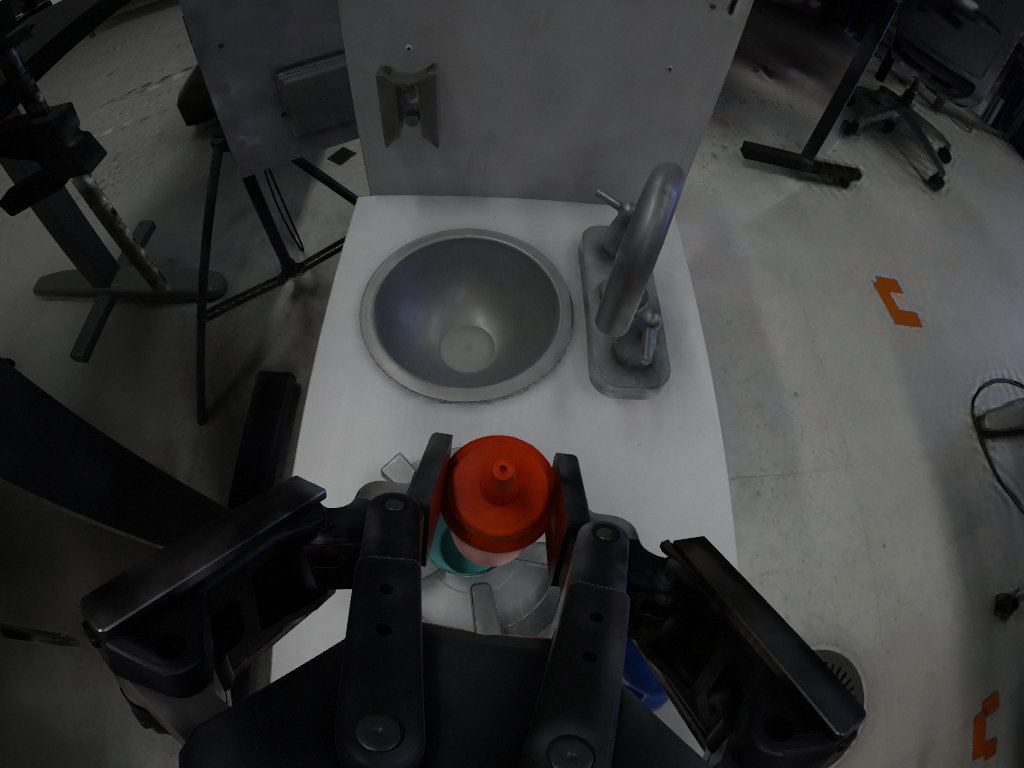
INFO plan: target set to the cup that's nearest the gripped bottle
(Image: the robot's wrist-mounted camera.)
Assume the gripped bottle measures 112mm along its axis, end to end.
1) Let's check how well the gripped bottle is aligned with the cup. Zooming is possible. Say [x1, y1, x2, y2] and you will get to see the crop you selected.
[340, 380, 610, 650]
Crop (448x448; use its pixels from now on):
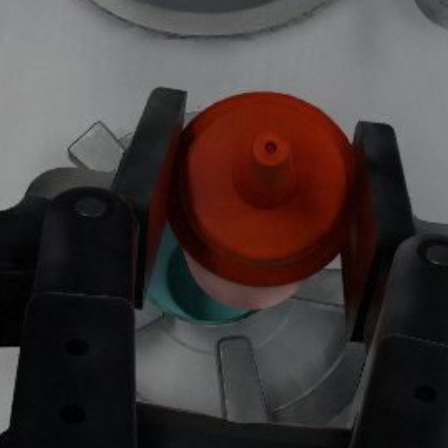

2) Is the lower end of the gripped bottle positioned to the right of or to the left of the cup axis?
right

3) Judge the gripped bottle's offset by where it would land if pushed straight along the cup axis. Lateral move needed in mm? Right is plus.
-10.9 mm

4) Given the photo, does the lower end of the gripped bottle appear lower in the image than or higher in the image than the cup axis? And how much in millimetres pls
lower, 3.2 mm

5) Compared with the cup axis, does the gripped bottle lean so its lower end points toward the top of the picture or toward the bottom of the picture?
up
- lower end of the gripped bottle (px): (249,246)
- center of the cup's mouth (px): (210,239)
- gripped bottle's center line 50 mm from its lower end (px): (256,217)
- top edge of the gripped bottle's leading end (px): (250,183)
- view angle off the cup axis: 12 deg
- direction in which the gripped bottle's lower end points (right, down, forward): [-0.07, 0.40, 0.92]

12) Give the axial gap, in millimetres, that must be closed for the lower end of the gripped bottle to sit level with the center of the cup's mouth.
Can't tell exactly from nearly end-on: roughly 0 to 15 mm. A side view would help.
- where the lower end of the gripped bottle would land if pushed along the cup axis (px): (249,251)
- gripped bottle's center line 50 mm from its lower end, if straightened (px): (254,201)
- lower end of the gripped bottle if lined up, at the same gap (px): (209,234)
